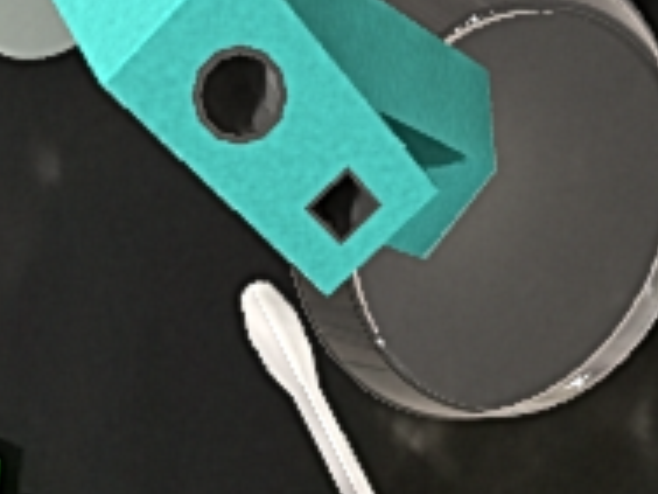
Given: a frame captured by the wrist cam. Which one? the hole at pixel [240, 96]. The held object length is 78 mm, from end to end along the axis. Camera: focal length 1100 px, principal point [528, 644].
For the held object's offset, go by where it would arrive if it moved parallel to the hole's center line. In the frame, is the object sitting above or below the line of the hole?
Below

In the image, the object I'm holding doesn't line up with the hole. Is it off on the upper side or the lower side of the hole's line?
lower

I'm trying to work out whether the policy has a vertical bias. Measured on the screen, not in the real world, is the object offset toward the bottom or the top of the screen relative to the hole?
Bottom

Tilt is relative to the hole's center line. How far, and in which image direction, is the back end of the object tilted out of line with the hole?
2° to the left

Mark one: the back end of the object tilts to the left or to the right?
left

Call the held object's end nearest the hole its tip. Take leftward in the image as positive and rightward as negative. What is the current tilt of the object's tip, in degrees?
-2°

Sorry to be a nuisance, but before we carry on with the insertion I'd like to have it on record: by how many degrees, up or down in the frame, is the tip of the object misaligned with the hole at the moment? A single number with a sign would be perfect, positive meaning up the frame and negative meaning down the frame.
+3°

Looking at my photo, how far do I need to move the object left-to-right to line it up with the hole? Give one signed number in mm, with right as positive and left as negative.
+8.4 mm

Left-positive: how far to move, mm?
-8.4 mm

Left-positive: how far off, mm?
8.4 mm
